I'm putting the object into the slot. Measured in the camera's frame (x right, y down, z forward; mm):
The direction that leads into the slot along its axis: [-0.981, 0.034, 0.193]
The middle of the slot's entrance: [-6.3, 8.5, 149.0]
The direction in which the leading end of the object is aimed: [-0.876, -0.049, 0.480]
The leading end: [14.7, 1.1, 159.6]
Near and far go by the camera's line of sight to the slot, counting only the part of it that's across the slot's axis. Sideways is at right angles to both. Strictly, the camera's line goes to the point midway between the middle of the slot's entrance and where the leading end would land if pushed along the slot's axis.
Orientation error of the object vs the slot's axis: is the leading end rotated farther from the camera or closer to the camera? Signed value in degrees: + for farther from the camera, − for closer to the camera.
17.5
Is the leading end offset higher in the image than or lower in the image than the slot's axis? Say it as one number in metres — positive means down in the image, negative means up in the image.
-0.0072
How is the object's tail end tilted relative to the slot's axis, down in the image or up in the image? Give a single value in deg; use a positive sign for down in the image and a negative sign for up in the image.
5.1
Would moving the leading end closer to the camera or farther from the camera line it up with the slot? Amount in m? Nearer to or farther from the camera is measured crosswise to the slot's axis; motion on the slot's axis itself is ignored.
closer, 0.0143 m
